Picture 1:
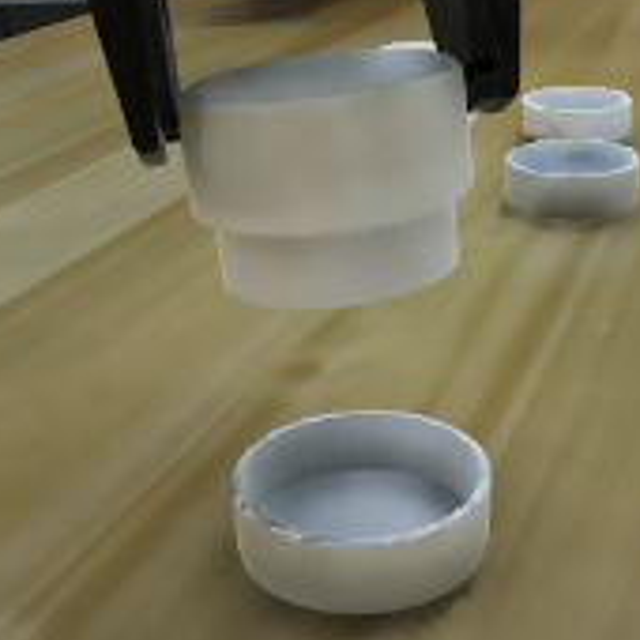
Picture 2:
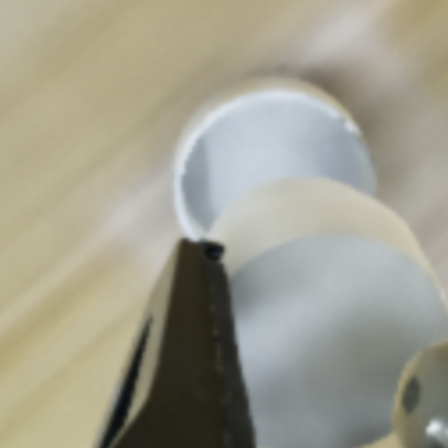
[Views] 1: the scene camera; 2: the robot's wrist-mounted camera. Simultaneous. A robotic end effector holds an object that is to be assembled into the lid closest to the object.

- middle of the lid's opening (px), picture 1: (361, 470)
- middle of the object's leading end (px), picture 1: (340, 266)
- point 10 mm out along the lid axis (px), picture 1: (359, 402)
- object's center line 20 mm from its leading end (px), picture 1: (321, 105)
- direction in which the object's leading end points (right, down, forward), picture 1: [0.15, 0.96, 0.22]
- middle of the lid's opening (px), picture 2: (275, 189)
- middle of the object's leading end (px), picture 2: (298, 267)
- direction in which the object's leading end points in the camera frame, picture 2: [-0.17, -0.42, 0.89]
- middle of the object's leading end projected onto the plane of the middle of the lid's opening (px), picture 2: (278, 204)
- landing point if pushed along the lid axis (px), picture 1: (348, 462)
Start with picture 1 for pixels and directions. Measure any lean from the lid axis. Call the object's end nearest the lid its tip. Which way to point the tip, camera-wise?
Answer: Away from the camera.
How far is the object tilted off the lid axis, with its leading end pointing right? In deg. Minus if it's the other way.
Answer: +3
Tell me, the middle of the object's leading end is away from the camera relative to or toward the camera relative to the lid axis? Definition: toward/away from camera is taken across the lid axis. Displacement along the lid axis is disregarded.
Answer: away
